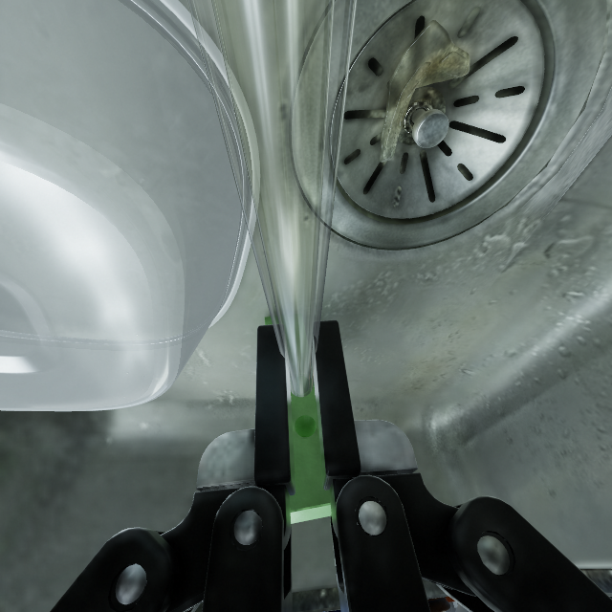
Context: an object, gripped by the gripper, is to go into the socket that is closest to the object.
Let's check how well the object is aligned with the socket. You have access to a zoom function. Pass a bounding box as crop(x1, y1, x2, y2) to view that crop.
crop(230, 310, 370, 450)
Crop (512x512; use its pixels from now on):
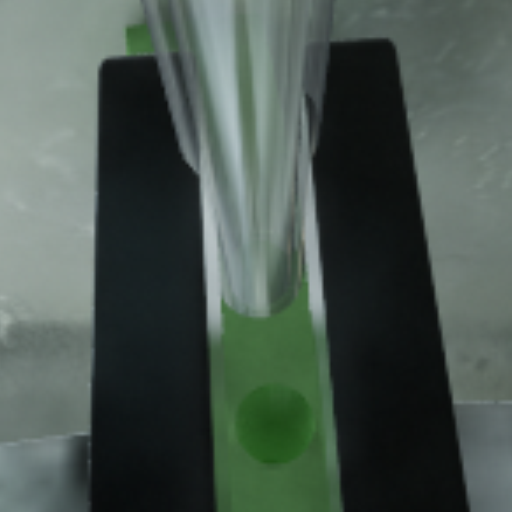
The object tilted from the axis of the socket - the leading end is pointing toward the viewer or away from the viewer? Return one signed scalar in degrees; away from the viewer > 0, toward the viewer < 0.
15
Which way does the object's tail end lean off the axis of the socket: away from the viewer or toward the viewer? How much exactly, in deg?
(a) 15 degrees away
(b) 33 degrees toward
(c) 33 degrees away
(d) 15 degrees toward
d
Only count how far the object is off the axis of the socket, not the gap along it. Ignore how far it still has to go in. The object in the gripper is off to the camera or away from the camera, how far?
Away from the camera, 4.5 mm.
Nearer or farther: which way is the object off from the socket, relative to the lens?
Farther
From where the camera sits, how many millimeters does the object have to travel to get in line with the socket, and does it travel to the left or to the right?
3.1 mm, to the right
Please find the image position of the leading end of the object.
[259, 273]
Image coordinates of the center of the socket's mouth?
[274, 423]
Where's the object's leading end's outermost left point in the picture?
[215, 270]
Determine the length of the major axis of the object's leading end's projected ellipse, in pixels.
89
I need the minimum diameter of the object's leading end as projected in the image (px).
87
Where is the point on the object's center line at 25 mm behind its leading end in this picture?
[255, 219]
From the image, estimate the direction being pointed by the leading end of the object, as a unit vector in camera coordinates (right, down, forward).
[0.00, 0.43, 0.90]
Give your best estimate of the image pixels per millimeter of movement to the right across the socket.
7.6
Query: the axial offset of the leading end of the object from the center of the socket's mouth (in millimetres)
34.0
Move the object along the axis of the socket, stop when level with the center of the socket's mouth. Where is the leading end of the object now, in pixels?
[253, 387]
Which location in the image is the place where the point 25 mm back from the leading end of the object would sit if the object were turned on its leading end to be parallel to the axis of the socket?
[264, 152]
